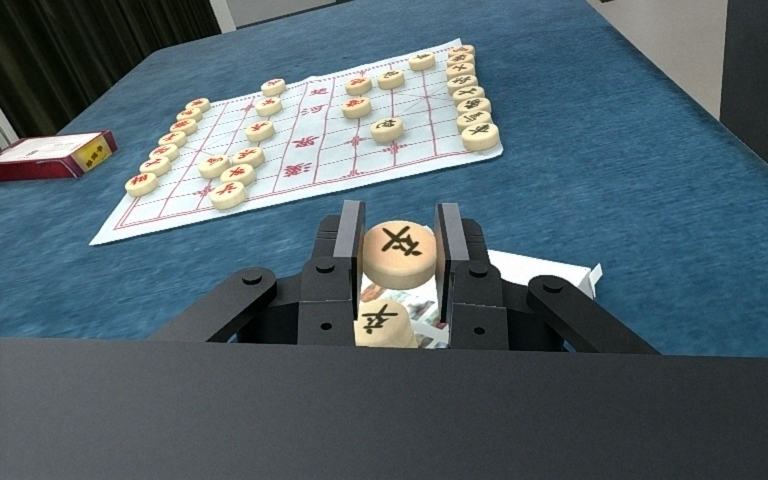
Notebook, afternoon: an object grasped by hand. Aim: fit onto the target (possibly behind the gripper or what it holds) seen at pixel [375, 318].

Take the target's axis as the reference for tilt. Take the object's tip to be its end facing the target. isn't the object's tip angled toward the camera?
no
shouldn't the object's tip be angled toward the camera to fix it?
yes
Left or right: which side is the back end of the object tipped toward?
Right
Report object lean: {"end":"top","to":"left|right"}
{"end":"top","to":"right"}
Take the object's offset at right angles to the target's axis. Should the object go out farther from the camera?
Yes
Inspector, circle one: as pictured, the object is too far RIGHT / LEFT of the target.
Right
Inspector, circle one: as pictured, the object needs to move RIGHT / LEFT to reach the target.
Left
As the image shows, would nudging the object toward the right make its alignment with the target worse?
Yes
